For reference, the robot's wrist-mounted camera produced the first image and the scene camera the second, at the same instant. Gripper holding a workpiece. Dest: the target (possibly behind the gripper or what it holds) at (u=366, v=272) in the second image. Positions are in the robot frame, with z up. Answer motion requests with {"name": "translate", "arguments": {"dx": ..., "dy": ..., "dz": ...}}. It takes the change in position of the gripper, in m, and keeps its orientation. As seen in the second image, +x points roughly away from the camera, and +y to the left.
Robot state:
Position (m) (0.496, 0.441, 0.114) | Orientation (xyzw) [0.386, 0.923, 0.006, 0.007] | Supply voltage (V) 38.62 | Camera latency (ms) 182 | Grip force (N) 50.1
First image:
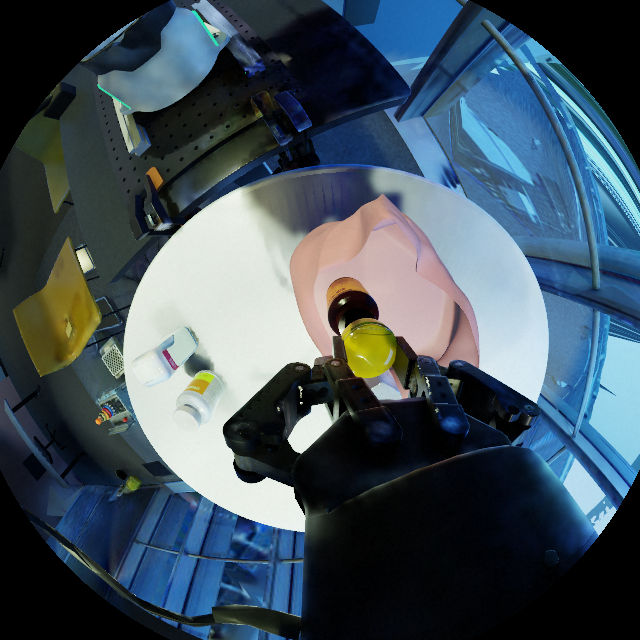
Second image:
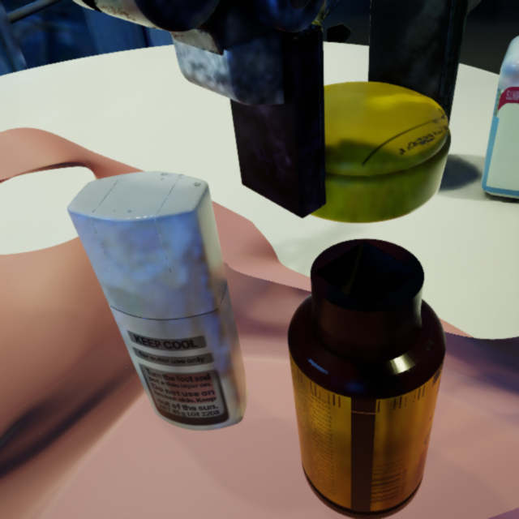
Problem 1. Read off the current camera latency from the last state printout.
182 ms
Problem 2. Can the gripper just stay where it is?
{"name": "translate", "arguments": {"dx": 0.000, "dy": 0.000, "dz": 0.000}}
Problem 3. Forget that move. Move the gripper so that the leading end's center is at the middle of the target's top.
{"name": "translate", "arguments": {"dx": 0.000, "dy": -0.003, "dz": -0.033}}
